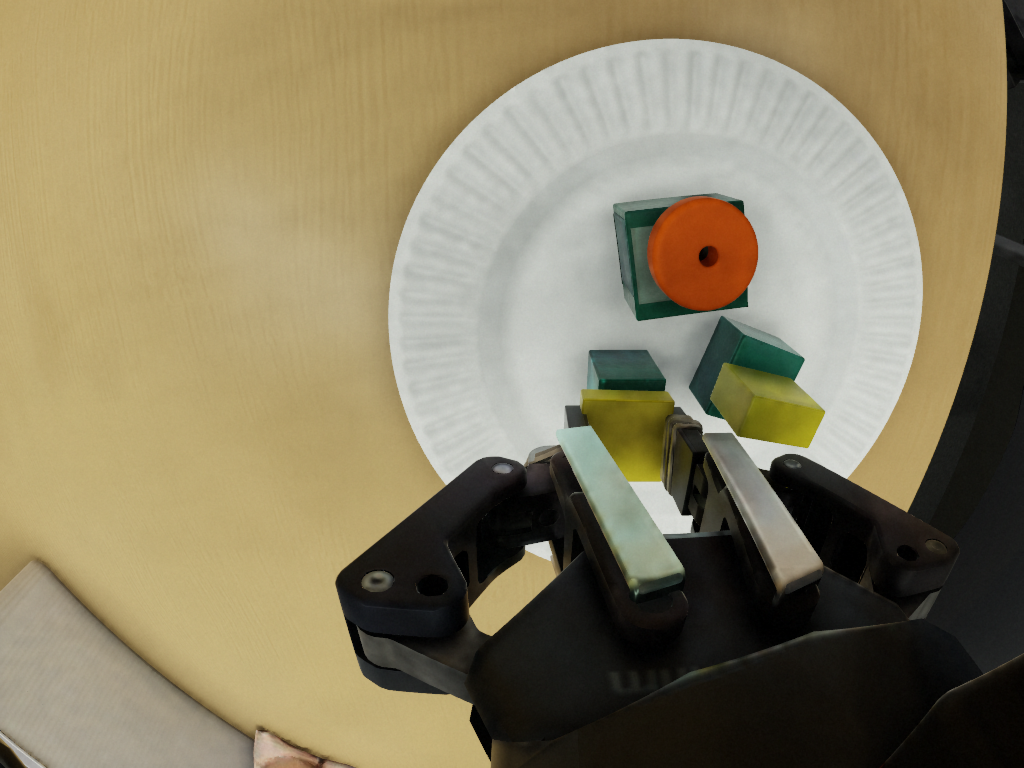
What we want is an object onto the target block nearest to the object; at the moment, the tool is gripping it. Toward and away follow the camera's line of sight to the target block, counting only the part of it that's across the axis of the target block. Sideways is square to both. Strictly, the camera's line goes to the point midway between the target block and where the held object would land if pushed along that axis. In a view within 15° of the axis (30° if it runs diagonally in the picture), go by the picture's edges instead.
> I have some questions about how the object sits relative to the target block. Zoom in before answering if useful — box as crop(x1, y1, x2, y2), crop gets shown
crop(540, 320, 700, 480)
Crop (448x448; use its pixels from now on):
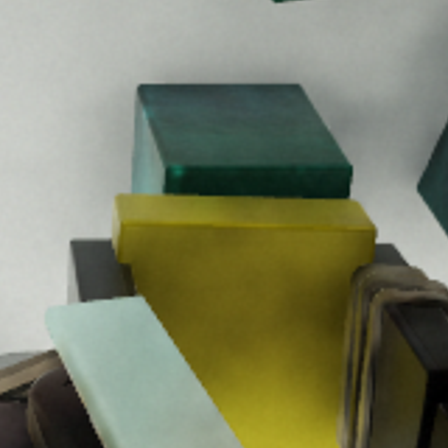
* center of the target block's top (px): (249, 292)
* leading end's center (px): (226, 309)
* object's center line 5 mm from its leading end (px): (232, 327)
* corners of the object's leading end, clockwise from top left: (113, 191), (360, 197), (327, 417), (96, 415)
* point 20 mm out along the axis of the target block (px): (282, 378)
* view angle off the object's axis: 28°
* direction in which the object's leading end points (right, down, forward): [0.04, -0.36, 0.93]
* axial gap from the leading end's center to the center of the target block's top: 2.8 mm
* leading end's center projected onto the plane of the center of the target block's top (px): (222, 298)

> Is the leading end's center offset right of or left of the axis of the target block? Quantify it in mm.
left, 3.6 mm

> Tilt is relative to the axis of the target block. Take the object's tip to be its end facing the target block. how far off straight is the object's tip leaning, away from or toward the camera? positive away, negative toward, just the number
+5°

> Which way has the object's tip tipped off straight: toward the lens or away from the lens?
Away from the lens, by 5°.

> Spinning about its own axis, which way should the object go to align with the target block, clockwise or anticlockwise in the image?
It should go anticlockwise.

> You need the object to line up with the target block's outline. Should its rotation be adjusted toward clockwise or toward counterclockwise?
It should be adjusted toward counterclockwise.

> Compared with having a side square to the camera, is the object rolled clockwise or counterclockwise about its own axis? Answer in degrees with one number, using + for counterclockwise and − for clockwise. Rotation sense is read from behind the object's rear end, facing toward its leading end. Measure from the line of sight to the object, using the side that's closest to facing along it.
-24
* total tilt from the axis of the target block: 5°
